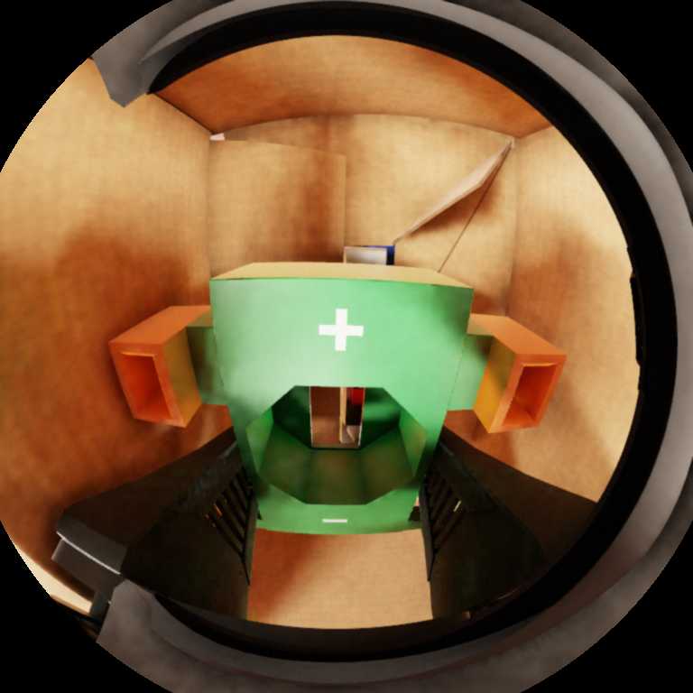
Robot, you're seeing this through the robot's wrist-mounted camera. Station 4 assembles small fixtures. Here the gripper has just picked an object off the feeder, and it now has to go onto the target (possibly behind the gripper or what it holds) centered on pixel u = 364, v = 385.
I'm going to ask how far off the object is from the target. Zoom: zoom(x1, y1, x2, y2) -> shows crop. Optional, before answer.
zoom(190, 230, 490, 530)
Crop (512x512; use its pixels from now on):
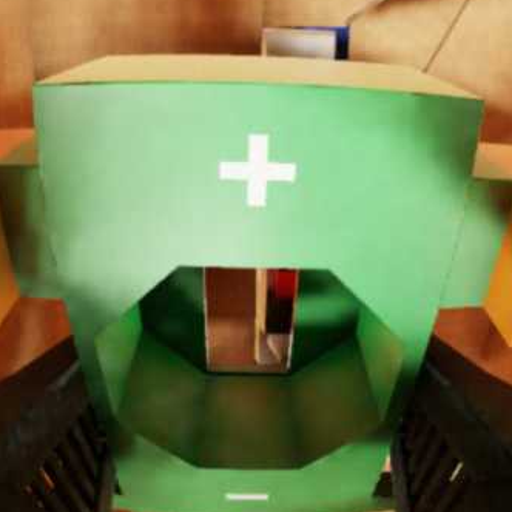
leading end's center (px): [250, 285]
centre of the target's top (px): [297, 265]
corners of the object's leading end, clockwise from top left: [105, 55], [409, 66], [345, 423], [147, 419]
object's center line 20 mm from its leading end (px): [250, 345]
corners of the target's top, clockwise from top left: [267, 177], [339, 179], [322, 335], [261, 335]
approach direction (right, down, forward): [-0.02, -0.39, 0.92]
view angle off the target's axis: 31 degrees
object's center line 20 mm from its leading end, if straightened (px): [249, 344]
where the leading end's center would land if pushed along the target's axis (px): [250, 277]
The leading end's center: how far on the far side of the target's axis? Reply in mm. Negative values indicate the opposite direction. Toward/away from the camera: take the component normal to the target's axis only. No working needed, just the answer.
3
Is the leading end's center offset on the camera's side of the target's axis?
no
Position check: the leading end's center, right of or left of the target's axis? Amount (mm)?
11 mm left
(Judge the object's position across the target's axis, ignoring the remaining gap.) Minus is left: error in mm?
-11 mm
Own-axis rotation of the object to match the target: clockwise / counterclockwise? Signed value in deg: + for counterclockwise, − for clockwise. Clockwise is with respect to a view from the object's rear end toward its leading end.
1
